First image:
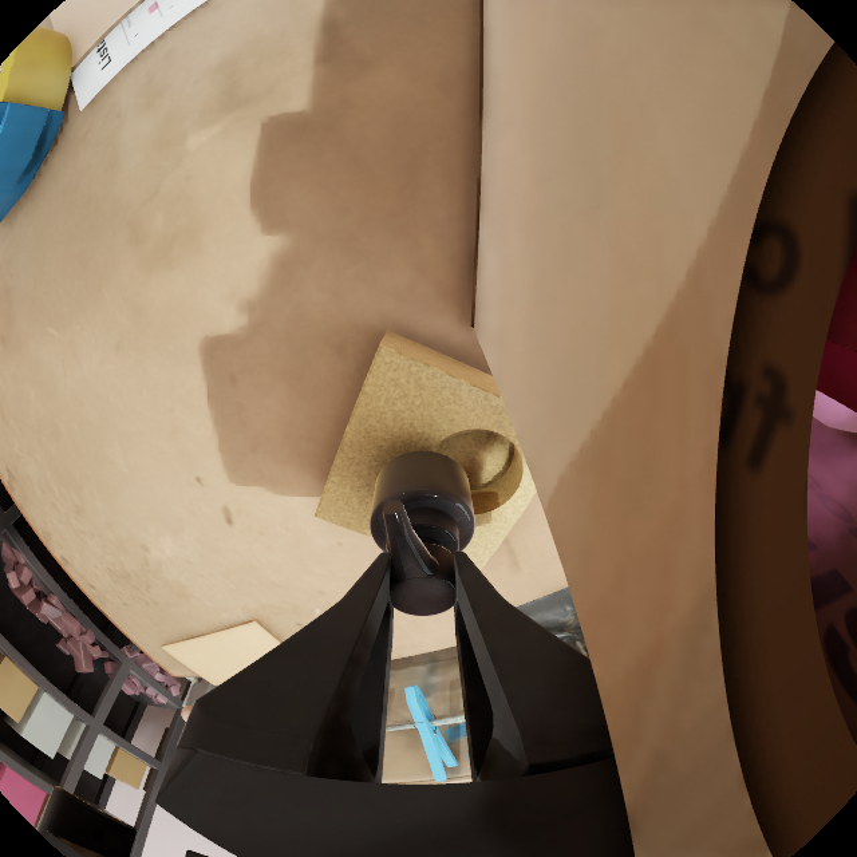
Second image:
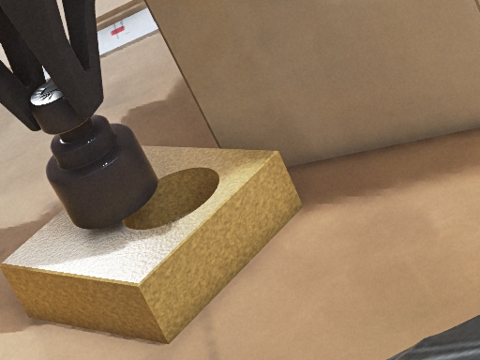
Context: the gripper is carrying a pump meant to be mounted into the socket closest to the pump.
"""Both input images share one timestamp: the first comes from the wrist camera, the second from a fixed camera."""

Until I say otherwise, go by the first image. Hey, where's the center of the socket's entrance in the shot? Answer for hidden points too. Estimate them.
[473, 474]
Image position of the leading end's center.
[422, 490]
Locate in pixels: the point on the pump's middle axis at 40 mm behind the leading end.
[422, 573]
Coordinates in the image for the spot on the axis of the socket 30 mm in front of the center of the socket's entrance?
[482, 523]
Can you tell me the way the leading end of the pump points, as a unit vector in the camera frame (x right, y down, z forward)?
[-0.02, -0.49, 0.87]
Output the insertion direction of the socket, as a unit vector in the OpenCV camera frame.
[0.00, -0.42, 0.91]
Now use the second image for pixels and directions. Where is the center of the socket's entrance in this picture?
[170, 197]
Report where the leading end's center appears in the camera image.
[114, 198]
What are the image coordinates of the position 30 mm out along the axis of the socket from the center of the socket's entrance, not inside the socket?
[136, 129]
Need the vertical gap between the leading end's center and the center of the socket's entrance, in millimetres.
6 mm
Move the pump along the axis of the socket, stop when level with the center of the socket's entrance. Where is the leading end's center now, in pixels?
[121, 212]
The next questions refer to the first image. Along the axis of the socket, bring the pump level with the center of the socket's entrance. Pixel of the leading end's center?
[422, 481]
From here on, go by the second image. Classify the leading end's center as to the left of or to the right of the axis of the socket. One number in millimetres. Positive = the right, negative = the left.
-18
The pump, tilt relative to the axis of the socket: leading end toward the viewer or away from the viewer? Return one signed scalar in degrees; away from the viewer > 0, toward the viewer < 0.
4
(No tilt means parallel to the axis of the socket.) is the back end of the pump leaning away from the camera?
no
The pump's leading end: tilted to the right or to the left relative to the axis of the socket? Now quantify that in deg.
right, 1°
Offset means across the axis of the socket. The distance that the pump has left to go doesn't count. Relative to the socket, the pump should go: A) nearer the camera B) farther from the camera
A
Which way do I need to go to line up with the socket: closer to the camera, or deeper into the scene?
Closer to the camera.
